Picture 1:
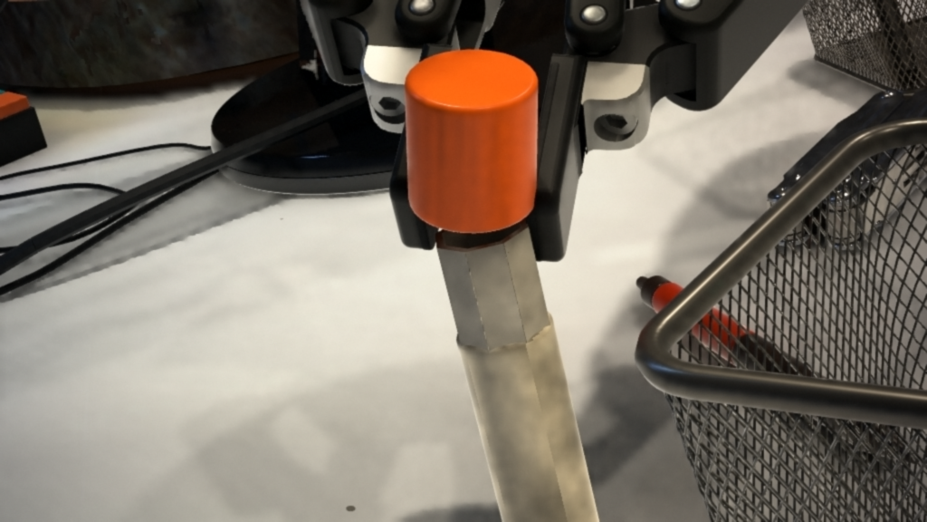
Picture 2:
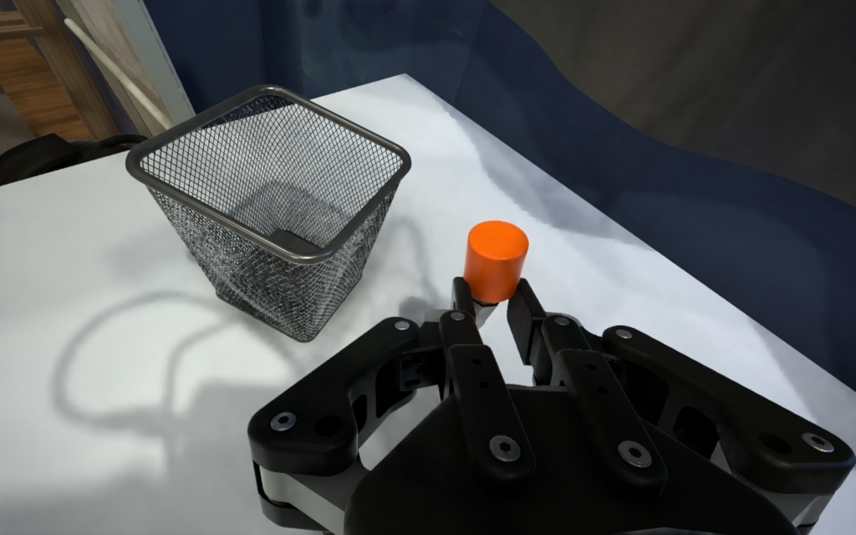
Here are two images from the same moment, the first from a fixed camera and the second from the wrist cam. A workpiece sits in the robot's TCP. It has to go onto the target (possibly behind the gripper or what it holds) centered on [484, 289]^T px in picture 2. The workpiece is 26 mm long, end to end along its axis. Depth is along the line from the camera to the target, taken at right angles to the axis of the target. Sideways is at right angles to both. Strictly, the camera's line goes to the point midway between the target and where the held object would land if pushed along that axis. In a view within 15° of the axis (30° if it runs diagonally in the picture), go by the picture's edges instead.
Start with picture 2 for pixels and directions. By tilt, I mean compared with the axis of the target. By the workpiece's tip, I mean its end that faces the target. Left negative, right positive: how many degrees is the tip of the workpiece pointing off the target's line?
15°
